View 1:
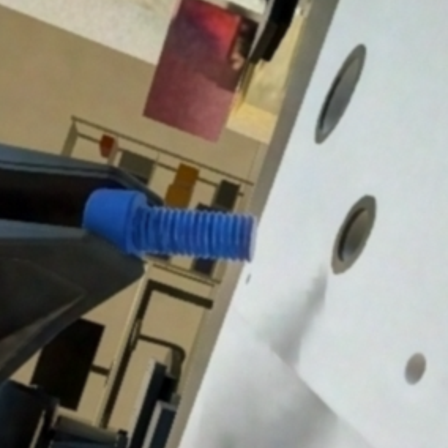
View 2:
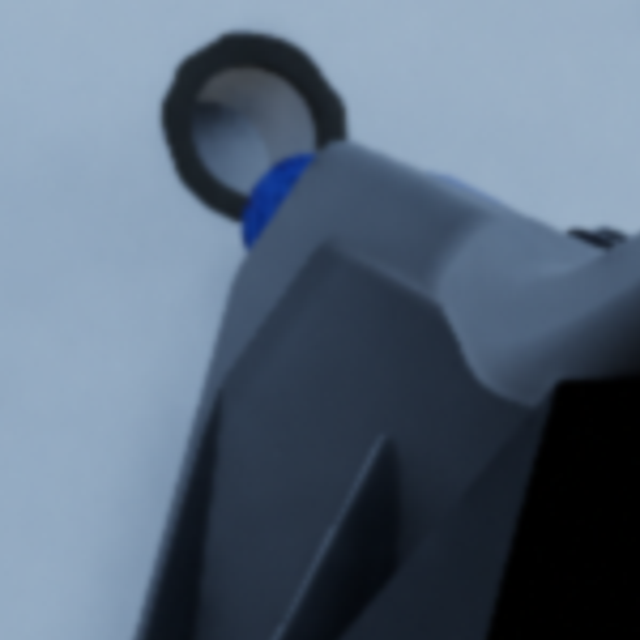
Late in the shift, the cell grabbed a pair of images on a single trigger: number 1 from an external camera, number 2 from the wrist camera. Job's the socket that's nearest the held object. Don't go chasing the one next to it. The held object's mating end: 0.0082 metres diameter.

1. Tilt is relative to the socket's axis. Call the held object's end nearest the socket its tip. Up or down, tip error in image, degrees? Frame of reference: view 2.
Up 23°
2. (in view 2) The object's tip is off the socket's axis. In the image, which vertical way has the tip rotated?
Up
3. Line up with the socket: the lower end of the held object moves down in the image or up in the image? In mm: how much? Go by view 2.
Up, 8.8 mm
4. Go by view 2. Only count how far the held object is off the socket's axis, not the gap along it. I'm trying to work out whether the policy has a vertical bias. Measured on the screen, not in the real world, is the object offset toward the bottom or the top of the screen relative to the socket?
Bottom
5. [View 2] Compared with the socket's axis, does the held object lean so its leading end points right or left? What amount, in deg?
Right, 4 degrees
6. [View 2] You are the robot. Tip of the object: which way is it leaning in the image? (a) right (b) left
a
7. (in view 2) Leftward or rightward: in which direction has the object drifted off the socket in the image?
Leftward
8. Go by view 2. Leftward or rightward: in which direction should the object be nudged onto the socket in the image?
Rightward
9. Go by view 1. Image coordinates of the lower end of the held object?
(253, 238)
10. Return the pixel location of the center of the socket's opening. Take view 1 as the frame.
(352, 234)
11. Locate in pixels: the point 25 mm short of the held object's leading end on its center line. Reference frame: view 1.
(114, 226)
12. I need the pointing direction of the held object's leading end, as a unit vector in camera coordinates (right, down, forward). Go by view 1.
[0.97, 0.12, -0.23]
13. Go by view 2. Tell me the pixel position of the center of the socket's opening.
(256, 129)
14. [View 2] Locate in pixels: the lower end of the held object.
(306, 220)
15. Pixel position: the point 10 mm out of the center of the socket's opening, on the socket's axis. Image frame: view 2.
(309, 91)
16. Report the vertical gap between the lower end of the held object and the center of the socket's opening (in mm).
13.0 mm
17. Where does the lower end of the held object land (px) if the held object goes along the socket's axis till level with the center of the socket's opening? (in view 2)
(235, 262)
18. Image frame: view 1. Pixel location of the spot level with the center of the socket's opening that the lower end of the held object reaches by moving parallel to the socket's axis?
(324, 264)
